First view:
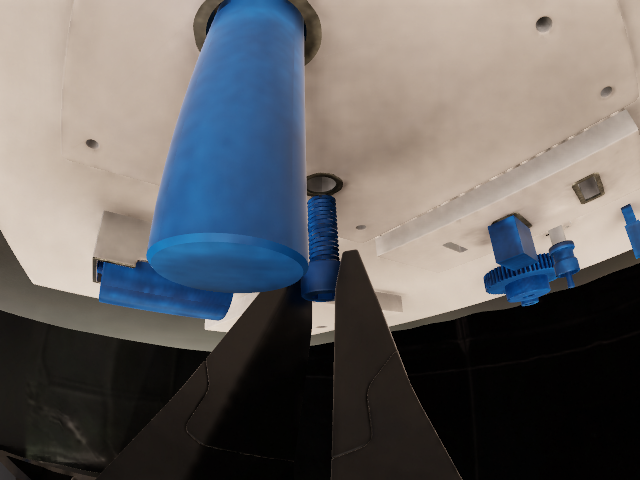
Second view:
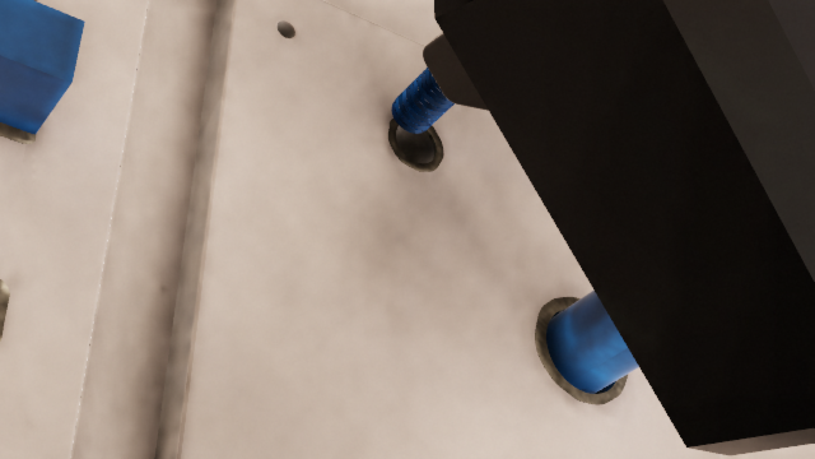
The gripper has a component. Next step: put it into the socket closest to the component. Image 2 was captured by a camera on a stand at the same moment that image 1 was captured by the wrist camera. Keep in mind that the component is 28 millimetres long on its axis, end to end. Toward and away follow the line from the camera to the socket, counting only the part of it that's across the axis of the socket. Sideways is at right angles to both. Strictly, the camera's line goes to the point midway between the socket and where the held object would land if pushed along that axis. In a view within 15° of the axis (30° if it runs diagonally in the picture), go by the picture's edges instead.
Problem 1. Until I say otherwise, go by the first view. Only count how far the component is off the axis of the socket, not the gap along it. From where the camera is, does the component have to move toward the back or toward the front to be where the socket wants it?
front
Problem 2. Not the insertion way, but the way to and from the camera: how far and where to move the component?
5 mm closer to the camera
